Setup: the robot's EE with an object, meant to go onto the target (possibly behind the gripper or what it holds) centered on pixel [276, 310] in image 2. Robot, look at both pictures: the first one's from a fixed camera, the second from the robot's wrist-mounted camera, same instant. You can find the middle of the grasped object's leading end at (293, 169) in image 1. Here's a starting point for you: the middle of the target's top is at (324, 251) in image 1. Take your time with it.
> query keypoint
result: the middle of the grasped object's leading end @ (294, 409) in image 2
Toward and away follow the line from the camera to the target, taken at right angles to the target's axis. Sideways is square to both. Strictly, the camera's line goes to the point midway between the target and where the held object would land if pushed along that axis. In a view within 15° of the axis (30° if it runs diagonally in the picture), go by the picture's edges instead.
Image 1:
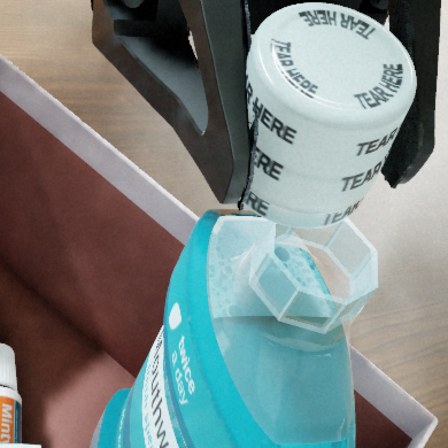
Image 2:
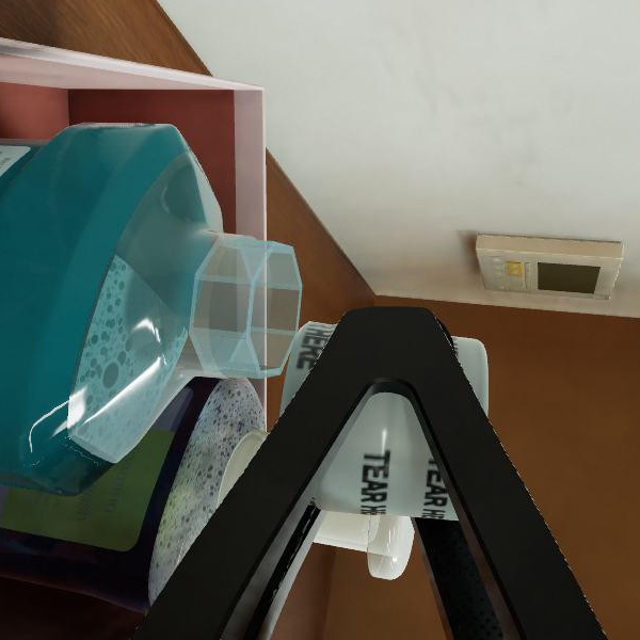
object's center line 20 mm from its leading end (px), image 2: (406, 420)
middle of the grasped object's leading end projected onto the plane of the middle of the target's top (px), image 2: (261, 405)
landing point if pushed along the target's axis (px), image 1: (282, 189)
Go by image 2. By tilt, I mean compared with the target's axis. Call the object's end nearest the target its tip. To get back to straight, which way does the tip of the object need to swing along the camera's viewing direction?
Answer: Away from the camera
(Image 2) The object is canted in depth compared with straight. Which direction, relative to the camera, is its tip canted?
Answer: Toward the camera
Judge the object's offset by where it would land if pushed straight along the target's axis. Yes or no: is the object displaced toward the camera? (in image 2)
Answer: Yes
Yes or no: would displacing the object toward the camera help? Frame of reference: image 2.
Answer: No
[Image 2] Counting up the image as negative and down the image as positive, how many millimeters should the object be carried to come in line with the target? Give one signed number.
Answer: -17.4 mm
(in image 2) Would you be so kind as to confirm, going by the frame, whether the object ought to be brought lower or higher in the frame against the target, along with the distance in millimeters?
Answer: Higher, 17.4 mm
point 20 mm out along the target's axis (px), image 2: (380, 320)
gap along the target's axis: 6.3 mm
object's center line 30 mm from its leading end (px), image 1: (333, 68)
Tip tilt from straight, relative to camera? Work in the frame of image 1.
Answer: 10° away from the camera.
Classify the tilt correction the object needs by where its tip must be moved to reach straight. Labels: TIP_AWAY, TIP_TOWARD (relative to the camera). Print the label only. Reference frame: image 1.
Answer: TIP_TOWARD
